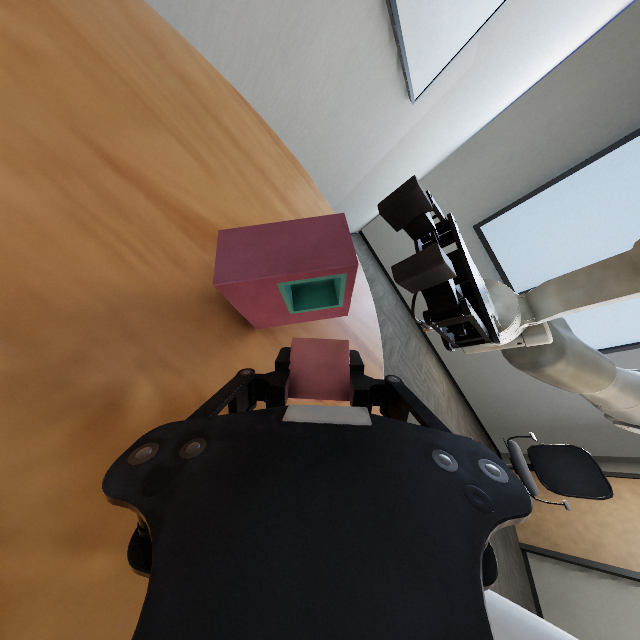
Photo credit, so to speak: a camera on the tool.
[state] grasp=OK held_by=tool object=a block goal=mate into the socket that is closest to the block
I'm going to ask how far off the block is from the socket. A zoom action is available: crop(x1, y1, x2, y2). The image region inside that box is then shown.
crop(220, 250, 420, 450)
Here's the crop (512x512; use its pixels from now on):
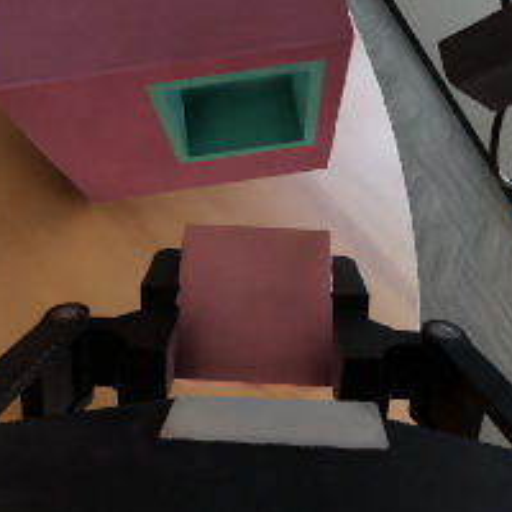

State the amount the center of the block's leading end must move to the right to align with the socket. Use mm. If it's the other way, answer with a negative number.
1.1

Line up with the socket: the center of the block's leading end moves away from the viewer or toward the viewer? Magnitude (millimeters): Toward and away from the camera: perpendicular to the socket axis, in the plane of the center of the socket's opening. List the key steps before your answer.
Leading end at (256, 247), socket at (241, 119)
Gap along the axis ≈ 30.8 mm
Pushed straight in, it lands at (239, 132)
Its miss has a component of 13.1 px away from the viewer
Scale that way ≈ 2.02 px/mm
Offset = 13.1 / 2.02 = 6.5 mm
Final answer: Toward, 6.5 mm

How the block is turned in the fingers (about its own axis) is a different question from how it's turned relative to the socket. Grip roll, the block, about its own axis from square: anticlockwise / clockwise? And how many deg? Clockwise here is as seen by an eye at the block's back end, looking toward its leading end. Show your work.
Across its leading end, its midline runs from (191, 243) to (320, 250)
Square in the fingers, that would run from (191, 243) to (320, 250)
So it's rolled about 0°
Final answer: 0°

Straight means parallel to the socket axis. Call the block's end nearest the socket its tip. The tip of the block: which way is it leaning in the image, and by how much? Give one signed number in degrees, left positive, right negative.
-10°

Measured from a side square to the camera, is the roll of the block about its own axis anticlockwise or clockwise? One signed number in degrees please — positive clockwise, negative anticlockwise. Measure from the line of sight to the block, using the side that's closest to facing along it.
1
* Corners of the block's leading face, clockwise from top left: (184, 221), (331, 229), (312, 267), (197, 261)
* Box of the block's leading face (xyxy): [184, 221, 331, 267]
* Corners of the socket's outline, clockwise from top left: (162, 91), (309, 70), (303, 140), (188, 157)
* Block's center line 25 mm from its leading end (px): (250, 361)
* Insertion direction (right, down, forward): [-0.14, -0.90, 0.41]
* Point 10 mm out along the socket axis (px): (247, 155)
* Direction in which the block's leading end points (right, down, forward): [0.04, -0.91, 0.42]
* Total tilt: 11°
